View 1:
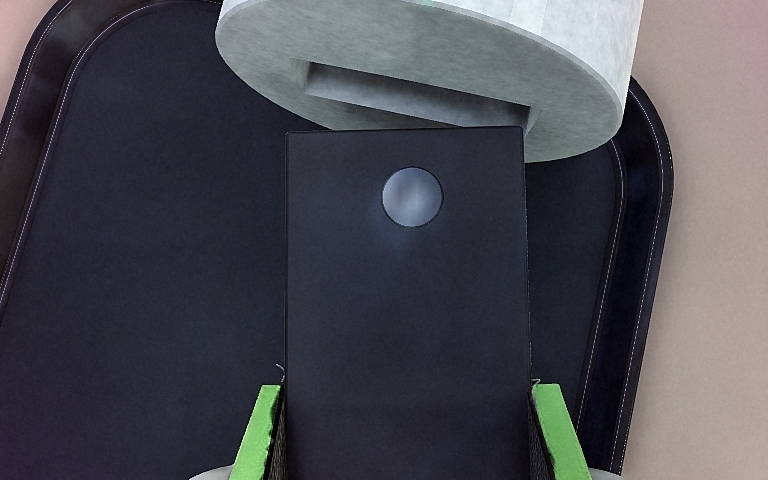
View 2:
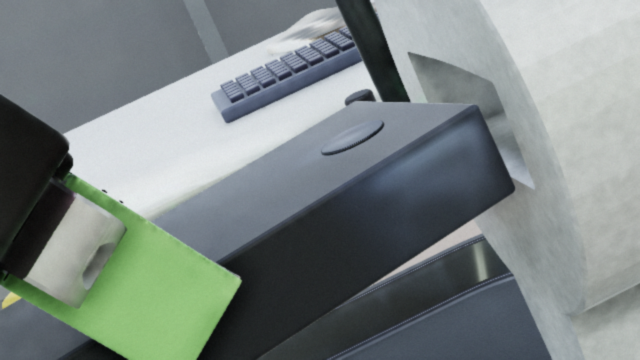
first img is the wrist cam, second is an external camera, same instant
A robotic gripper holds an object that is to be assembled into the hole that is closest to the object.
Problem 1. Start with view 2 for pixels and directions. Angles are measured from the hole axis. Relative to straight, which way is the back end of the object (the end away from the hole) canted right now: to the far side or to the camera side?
Camera side
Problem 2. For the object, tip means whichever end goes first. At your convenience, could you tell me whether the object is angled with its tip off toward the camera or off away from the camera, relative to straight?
Away
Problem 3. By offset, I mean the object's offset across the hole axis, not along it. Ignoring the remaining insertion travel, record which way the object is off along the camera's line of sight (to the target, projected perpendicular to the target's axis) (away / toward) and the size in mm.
Away, 1.1 mm
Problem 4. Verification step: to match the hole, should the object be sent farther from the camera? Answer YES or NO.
NO
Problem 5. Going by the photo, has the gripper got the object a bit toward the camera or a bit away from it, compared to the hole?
A bit away from the camera, 1.1 mm.
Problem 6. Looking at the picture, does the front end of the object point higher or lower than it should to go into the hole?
higher
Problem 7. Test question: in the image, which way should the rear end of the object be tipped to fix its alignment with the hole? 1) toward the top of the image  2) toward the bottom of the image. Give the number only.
1
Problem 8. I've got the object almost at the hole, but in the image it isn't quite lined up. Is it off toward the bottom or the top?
bottom
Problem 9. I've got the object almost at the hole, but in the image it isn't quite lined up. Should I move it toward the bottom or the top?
top
